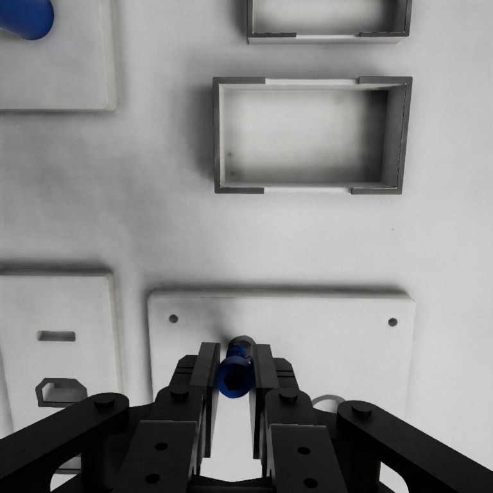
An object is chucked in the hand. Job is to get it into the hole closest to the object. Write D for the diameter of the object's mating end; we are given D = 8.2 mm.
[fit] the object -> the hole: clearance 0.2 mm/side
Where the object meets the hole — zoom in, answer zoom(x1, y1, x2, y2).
zoom(200, 340, 300, 440)
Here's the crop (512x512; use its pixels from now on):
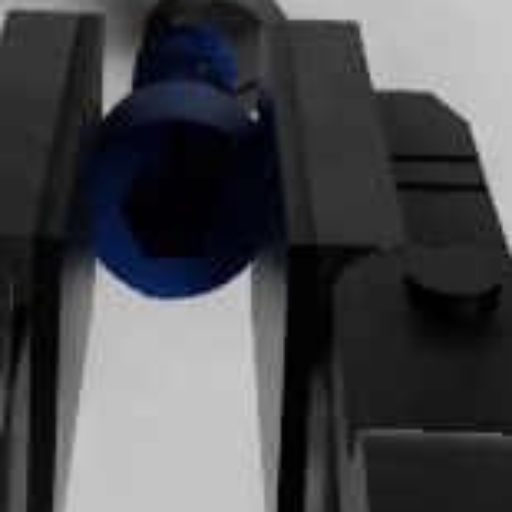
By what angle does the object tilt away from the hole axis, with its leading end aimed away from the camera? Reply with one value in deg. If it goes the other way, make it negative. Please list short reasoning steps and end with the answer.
Leading end at (185, 70)
20 mm back along its center line: (178, 165)
If it were straight, that would be at (170, 210)
The difference has a component of 42.5 px closer to the camera
At about 12.44 px/mm, that's 42.5 / 12.44 = 3.4 mm
Its rear end leans asin(3.4 / 20) = 10° that way, so its leading end points farther from the camera
=> 10
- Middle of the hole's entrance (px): (218, 48)
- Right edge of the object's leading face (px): (237, 75)
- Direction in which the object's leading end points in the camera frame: [0.00, -0.09, 1.00]
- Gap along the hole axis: 3.4 mm
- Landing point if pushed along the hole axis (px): (187, 49)
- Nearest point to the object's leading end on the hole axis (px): (216, 69)
